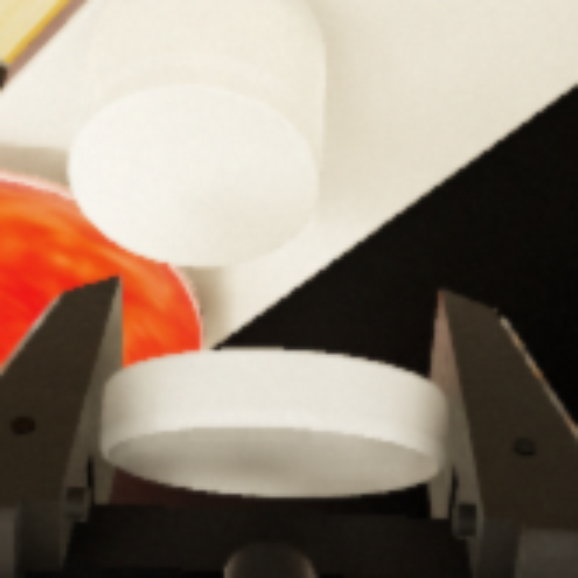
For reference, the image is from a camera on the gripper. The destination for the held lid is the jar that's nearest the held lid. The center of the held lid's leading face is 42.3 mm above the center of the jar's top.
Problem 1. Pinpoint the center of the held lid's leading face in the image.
(275, 398)
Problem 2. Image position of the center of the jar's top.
(194, 184)
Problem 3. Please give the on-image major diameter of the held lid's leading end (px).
343
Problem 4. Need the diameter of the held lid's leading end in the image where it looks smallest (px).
89
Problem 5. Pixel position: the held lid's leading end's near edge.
(289, 349)
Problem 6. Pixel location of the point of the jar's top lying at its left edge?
(66, 173)
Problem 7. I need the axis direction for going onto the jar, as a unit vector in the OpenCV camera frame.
[0.03, -0.71, 0.70]
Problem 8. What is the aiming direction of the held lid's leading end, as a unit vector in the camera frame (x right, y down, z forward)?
[0.04, -0.92, 0.39]
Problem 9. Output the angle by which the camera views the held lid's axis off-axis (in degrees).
75
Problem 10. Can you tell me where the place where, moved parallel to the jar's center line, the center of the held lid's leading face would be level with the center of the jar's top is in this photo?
(286, 175)
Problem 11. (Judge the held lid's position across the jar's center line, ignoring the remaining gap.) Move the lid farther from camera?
Yes
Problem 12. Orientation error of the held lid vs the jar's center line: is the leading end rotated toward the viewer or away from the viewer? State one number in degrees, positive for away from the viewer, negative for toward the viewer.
-22
